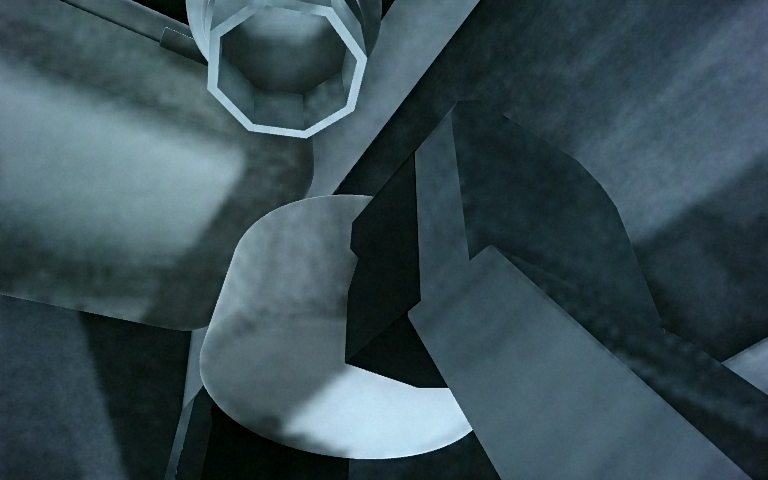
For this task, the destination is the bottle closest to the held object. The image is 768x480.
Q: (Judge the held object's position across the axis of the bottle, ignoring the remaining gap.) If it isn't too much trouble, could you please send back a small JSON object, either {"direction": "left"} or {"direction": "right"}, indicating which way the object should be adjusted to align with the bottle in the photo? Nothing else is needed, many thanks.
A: {"direction": "left"}
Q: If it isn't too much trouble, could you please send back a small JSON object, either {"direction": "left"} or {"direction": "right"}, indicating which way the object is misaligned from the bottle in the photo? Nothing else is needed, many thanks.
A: {"direction": "right"}
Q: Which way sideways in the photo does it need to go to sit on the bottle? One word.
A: left
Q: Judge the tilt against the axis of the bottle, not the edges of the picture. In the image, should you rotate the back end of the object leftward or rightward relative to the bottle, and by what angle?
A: Rightward, 11°
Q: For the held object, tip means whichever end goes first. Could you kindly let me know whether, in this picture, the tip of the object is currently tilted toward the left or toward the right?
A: The tip is tilted toward the right.
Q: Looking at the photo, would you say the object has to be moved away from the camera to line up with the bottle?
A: No
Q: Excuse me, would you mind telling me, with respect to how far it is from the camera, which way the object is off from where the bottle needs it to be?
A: Too far from the camera
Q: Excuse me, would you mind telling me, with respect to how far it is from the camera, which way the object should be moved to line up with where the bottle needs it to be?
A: Nearer the camera
